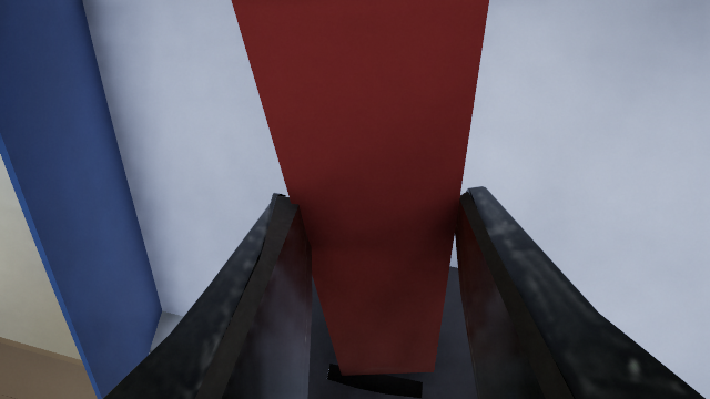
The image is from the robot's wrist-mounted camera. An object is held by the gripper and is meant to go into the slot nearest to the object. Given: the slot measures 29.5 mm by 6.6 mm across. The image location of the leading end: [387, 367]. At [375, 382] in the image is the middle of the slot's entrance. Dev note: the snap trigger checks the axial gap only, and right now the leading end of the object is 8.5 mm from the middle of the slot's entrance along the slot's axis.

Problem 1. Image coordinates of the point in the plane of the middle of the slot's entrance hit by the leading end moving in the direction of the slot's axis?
[382, 382]

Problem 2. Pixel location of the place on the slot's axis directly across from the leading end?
[379, 366]

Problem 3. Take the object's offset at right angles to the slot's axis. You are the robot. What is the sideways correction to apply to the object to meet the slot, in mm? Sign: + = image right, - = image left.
-2 mm

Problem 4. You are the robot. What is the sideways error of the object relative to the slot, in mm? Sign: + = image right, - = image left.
+2 mm

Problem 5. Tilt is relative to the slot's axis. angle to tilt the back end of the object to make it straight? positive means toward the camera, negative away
-17°

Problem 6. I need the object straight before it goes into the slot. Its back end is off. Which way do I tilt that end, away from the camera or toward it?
Away from the camera.

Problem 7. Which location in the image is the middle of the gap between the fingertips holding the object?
[374, 188]

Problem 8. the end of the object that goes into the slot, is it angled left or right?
right

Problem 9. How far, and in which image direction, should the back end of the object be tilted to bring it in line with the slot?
8° to the right

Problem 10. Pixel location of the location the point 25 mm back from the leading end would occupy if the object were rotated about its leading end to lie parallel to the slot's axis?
[403, 315]

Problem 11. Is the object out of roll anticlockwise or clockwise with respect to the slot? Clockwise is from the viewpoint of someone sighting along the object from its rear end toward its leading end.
Anticlockwise

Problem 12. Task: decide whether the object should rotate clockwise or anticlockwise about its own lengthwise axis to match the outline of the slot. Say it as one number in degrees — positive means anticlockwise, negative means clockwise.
-9

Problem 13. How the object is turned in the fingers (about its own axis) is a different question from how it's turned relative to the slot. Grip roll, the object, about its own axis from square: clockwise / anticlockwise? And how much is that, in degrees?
0°
